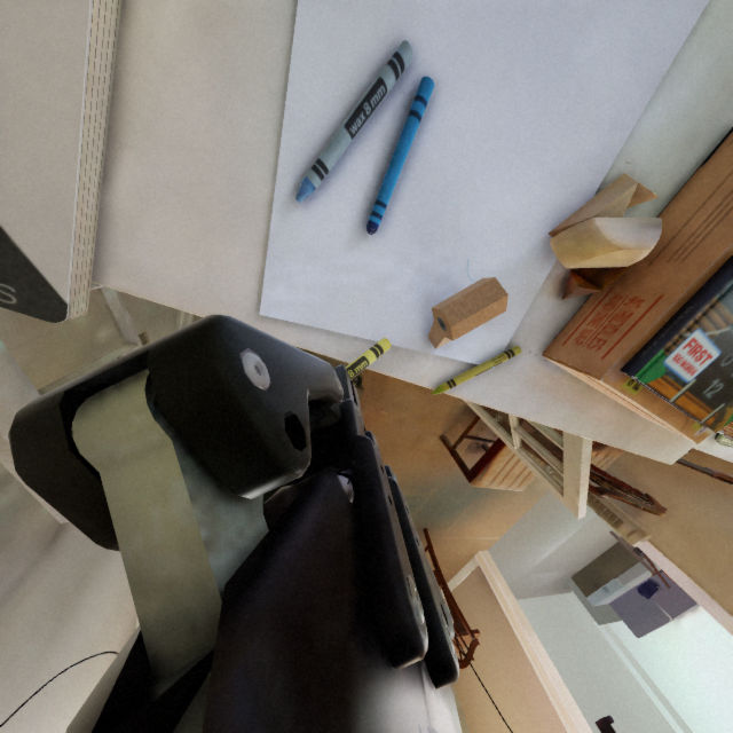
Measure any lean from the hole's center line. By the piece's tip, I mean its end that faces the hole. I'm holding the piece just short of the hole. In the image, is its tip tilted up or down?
Up
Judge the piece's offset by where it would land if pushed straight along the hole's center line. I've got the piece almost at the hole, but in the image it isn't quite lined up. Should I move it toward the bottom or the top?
bottom
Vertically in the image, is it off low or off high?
High
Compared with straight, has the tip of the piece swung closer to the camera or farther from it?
farther
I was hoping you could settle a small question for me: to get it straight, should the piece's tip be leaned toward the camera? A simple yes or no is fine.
Yes
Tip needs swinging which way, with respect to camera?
Toward the camera.
